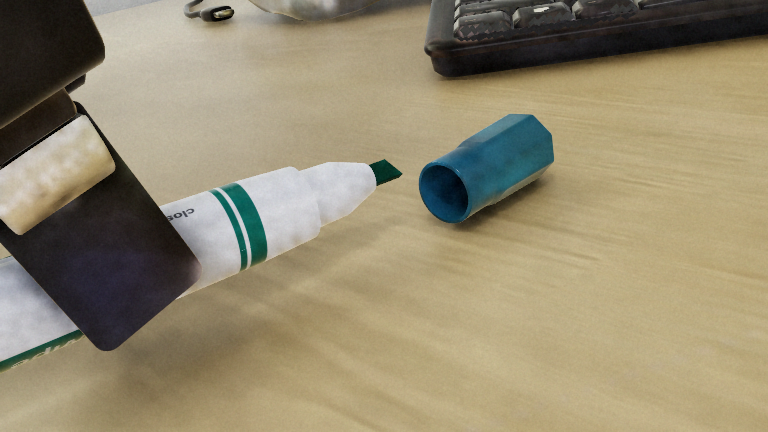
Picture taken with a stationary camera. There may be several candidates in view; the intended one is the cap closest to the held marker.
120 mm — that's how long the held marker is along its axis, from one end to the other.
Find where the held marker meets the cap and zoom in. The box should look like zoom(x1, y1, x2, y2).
zoom(270, 20, 530, 280)
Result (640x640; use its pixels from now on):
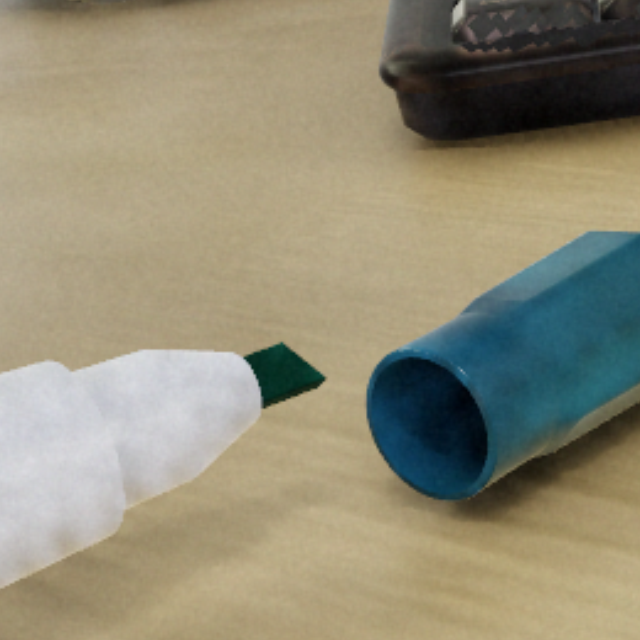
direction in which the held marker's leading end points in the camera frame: [0.81, -0.33, 0.47]
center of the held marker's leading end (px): (315, 370)
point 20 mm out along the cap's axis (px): (278, 514)
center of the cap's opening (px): (428, 426)
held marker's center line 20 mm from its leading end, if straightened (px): (159, 451)
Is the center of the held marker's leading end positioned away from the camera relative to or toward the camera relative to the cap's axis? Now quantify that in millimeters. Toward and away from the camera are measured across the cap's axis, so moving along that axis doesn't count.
6.5 mm away
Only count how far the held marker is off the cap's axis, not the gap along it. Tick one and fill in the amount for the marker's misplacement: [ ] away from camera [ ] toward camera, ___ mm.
Away from camera, 6.5 mm
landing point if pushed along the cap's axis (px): (333, 360)
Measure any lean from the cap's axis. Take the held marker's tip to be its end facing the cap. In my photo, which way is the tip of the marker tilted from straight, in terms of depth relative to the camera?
Toward the camera
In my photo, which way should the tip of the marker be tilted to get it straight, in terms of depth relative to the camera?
Away from the camera
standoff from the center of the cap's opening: 2.6 mm
